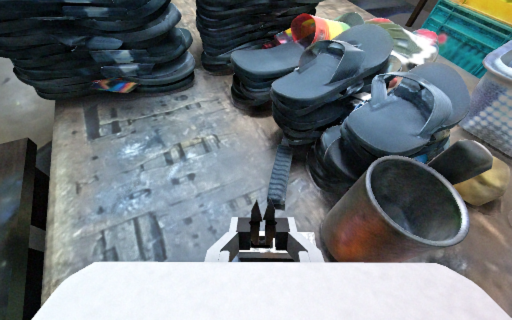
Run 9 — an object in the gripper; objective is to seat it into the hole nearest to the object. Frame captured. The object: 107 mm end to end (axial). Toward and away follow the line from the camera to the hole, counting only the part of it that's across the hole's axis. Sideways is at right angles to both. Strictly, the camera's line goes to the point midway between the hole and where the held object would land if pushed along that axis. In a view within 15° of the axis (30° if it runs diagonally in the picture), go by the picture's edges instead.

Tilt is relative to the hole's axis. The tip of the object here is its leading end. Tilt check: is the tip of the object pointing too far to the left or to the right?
right
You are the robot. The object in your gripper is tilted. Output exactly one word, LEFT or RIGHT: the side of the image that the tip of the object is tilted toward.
RIGHT
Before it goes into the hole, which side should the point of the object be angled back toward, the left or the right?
It should be angled back toward the left.
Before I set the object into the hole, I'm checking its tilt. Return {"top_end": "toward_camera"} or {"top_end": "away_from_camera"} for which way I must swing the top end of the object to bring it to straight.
{"top_end": "away_from_camera"}
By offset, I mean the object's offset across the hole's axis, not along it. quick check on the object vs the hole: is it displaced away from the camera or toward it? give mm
toward the camera, 2.2 mm
